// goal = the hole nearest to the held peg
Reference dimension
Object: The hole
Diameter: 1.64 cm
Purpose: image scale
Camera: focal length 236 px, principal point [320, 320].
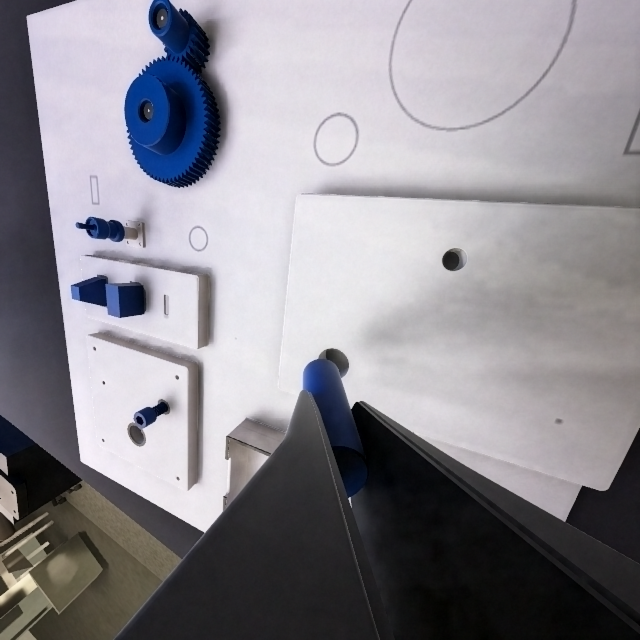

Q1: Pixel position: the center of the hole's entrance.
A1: [333, 364]

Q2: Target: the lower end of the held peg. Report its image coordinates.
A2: [320, 375]

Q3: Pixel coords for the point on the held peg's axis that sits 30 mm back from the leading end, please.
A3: [327, 421]

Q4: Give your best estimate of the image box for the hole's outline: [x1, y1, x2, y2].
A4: [317, 348, 348, 379]

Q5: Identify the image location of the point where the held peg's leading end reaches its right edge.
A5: [339, 374]

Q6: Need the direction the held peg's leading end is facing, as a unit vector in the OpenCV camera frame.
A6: [-0.07, -0.25, 0.97]

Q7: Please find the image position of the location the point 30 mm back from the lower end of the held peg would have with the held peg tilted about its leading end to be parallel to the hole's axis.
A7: [290, 412]

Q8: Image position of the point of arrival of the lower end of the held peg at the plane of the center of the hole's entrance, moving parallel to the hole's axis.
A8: [334, 358]

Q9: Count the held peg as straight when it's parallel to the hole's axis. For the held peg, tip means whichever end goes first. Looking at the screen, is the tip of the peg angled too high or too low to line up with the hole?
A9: Too high

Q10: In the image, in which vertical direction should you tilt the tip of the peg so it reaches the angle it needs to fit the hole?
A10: Down

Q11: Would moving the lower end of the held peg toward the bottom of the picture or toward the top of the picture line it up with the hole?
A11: down

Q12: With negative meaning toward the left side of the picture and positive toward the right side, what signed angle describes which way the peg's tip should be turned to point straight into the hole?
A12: +23°

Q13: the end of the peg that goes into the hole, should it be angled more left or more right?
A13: right

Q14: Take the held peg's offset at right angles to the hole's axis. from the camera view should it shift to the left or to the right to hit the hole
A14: to the left

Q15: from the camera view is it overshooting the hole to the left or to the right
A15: to the right
